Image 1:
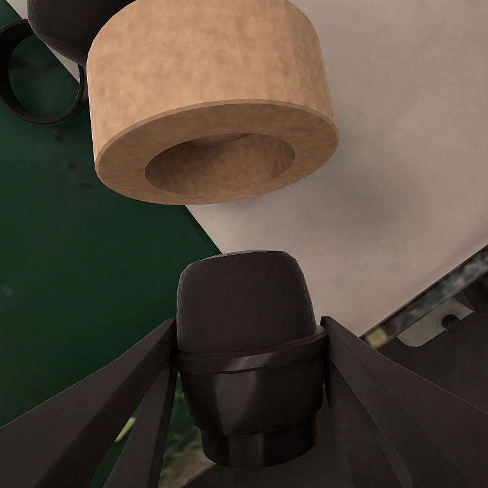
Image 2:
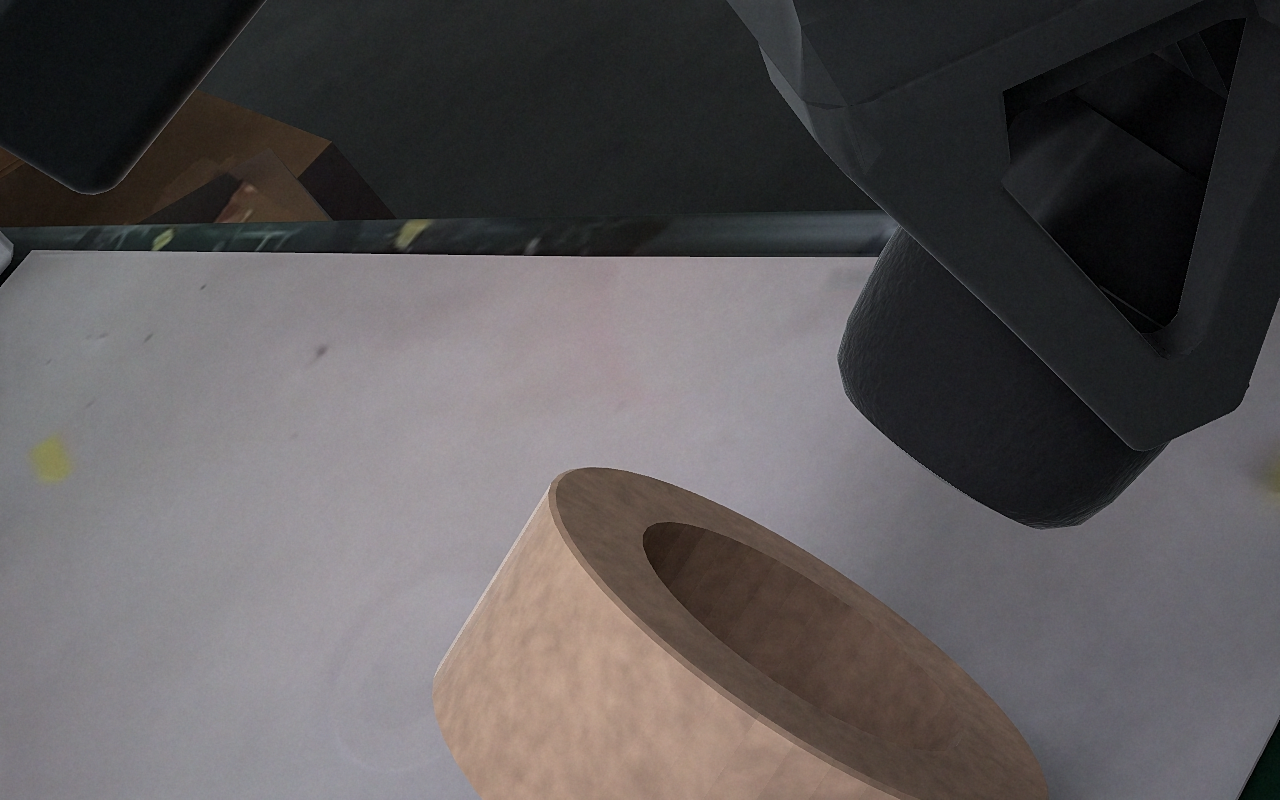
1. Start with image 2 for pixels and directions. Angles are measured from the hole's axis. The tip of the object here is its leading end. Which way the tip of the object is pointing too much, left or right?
It points too much to the left.
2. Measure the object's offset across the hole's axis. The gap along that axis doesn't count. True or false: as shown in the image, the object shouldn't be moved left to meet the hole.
False
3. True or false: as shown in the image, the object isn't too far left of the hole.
True
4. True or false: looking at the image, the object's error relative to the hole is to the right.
True
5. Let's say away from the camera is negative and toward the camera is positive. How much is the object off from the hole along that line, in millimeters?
-3 mm
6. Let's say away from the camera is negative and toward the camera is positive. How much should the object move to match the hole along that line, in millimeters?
+3 mm
